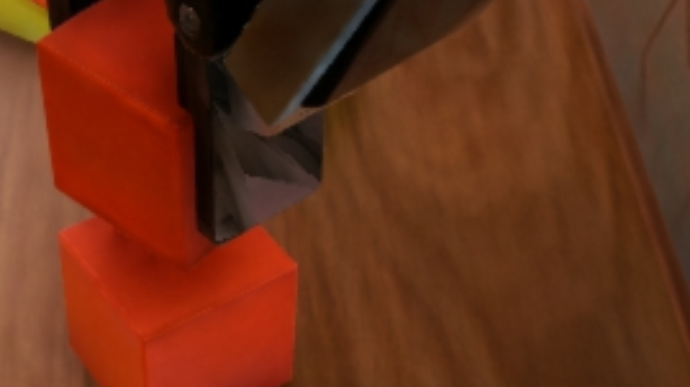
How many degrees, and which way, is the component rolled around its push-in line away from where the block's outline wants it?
15° counterclockwise.
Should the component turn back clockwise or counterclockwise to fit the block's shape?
clockwise
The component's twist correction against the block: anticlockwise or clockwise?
The twist correction is clockwise.
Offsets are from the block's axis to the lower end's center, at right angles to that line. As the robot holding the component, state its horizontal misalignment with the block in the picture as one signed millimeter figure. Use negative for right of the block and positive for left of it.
-1 mm
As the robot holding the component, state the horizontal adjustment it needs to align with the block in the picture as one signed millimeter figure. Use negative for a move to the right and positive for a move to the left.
+1 mm
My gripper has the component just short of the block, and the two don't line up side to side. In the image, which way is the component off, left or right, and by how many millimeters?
Right, 1 mm
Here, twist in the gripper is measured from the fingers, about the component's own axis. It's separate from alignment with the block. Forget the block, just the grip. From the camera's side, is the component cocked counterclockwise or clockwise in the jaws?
counterclockwise
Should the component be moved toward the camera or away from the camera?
toward the camera
